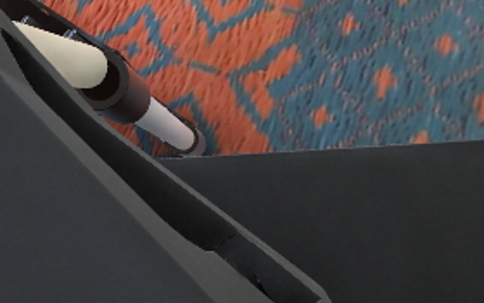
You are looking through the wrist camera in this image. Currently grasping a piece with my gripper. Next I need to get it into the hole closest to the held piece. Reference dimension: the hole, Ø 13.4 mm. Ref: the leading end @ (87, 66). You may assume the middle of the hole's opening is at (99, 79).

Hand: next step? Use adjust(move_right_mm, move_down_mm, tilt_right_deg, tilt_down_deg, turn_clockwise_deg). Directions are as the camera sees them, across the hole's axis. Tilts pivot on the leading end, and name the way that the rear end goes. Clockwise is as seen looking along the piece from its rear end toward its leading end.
adjust(2.9, 3.4, -1, -10, 0)
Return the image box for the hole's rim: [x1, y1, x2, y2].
[79, 59, 120, 101]
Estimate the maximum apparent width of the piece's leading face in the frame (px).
43 px
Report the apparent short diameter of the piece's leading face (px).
40 px
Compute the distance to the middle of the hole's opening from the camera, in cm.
19.1 cm
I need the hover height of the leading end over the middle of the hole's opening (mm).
5 mm
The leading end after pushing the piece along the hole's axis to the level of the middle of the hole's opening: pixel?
(91, 70)
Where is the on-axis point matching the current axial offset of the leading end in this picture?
(95, 76)
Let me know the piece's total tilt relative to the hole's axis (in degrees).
10 degrees
